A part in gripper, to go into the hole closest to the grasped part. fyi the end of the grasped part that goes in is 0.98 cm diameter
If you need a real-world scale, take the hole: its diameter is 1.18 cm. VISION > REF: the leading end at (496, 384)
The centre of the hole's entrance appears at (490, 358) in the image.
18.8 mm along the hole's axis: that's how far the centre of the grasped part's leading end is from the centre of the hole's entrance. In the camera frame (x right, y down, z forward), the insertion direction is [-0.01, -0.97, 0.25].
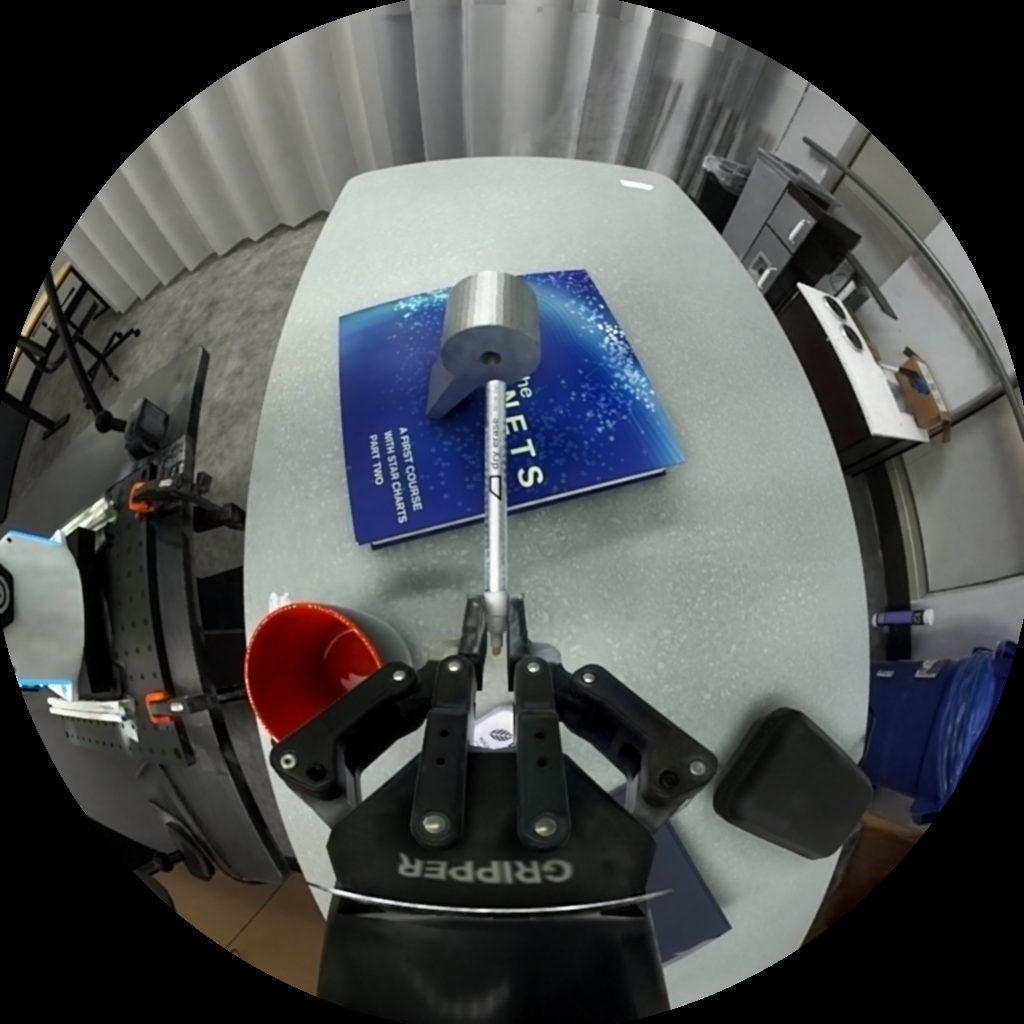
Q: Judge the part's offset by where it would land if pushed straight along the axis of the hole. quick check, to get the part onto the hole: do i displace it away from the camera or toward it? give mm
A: away from the camera, 3.4 mm
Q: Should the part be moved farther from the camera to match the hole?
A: Yes
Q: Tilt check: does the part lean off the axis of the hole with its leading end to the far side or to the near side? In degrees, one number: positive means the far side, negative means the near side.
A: -8
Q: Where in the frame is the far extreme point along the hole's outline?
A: (490, 365)
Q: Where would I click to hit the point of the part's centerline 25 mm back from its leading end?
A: (495, 431)
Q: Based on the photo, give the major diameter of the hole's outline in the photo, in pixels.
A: 23
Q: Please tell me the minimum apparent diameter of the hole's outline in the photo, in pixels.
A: 14
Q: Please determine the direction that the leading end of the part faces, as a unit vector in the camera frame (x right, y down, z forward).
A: [-0.01, -0.99, 0.11]
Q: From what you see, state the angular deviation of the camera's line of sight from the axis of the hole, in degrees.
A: 51
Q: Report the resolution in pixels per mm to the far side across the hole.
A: 1.2
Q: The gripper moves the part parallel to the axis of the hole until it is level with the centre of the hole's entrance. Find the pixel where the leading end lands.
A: (496, 354)
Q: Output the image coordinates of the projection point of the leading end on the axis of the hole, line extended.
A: (489, 387)
